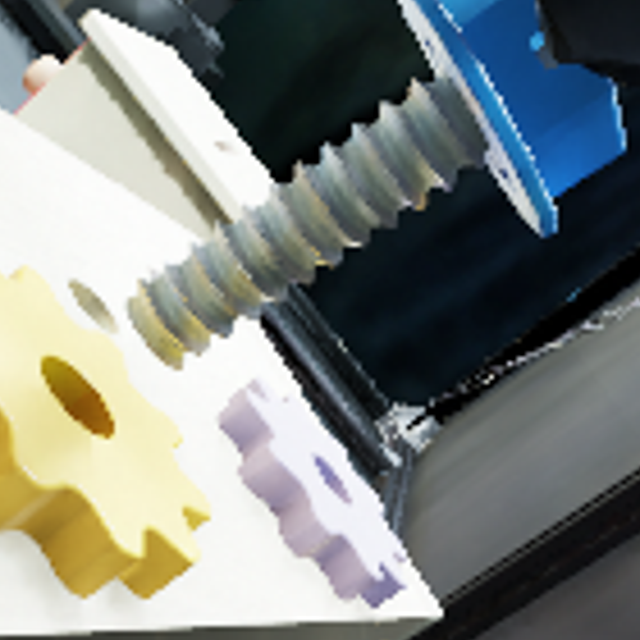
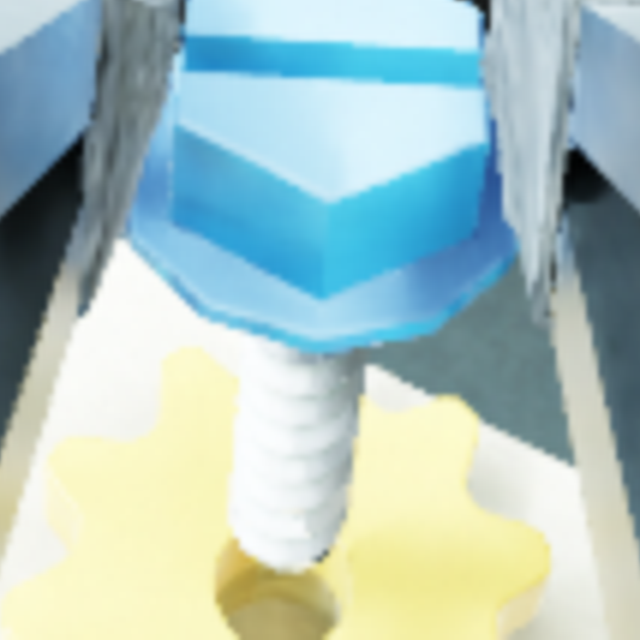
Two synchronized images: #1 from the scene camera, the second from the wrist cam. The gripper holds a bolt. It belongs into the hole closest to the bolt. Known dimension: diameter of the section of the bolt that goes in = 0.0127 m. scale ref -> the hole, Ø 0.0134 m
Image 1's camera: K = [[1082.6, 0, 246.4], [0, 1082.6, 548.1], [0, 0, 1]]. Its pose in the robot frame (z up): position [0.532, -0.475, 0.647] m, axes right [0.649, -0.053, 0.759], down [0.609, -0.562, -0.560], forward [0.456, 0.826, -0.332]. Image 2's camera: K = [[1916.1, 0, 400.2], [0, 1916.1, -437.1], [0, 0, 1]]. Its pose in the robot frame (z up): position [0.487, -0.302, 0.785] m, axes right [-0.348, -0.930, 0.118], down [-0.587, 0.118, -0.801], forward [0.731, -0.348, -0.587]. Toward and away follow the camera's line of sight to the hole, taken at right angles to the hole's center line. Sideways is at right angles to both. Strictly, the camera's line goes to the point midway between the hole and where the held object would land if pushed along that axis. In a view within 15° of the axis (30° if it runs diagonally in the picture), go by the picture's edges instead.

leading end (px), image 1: (149, 337)
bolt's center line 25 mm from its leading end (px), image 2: (306, 341)
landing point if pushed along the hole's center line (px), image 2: (279, 579)
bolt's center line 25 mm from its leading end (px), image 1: (312, 224)
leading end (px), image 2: (289, 514)
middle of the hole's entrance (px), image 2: (283, 580)
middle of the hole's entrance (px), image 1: (79, 396)
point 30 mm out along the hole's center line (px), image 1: (252, 247)
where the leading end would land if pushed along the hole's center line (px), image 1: (80, 396)
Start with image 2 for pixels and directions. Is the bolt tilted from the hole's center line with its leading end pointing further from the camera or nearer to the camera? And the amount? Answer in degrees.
5 deg nearer
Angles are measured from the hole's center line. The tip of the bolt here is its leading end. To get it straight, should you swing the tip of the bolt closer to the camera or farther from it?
farther
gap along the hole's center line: 12 mm
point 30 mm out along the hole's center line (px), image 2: (311, 415)
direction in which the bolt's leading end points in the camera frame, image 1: [-0.82, 0.49, 0.29]
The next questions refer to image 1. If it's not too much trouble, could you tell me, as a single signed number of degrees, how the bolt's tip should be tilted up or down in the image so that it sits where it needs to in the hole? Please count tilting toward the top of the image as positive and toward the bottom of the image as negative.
-6°
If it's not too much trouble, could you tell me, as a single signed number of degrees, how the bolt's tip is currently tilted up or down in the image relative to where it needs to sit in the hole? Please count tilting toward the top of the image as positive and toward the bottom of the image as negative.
+6°
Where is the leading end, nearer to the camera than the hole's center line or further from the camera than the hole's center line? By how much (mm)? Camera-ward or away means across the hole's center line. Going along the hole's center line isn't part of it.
0 mm
